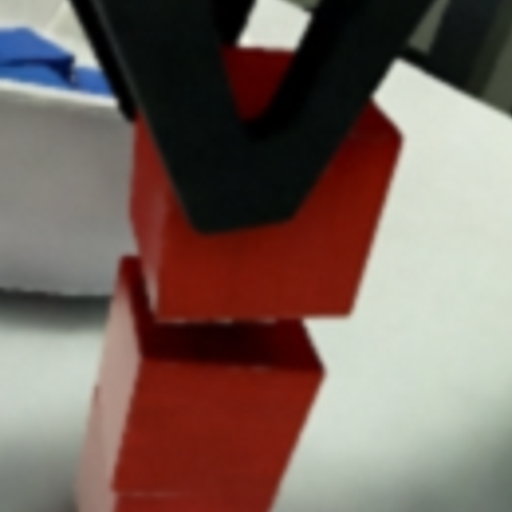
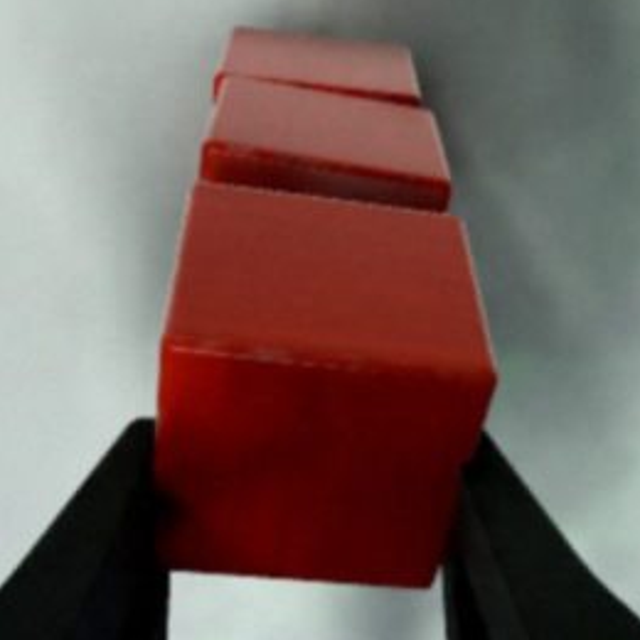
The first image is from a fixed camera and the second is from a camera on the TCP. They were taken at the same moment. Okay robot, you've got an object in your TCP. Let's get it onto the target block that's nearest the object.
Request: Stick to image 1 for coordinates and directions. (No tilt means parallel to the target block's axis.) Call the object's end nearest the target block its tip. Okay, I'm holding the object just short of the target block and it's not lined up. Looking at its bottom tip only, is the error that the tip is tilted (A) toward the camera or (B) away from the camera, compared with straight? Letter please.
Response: B

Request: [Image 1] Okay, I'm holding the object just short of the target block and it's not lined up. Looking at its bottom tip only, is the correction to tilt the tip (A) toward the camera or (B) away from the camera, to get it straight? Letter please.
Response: A

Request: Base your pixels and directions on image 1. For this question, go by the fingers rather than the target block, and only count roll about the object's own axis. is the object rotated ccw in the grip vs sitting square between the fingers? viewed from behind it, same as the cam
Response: no

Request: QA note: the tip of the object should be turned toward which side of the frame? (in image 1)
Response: Left

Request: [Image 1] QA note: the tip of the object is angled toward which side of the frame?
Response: Right
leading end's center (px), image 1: (233, 265)
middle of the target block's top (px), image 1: (219, 308)
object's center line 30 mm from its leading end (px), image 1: (264, 90)
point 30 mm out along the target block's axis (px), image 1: (267, 146)
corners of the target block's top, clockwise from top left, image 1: (120, 251), (281, 268), (331, 372), (141, 358)
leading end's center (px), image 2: (312, 307)
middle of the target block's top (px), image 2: (311, 276)
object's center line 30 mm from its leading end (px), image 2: (312, 475)
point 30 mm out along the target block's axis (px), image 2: (306, 399)
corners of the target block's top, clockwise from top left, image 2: (201, 139), (456, 183), (405, 393), (178, 362)
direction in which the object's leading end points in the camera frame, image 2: [-0.06, -0.63, 0.77]
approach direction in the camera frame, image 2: [-0.05, -0.53, 0.84]
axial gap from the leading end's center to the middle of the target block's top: 9.0 mm
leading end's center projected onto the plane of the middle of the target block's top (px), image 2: (313, 276)
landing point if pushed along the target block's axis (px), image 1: (220, 309)
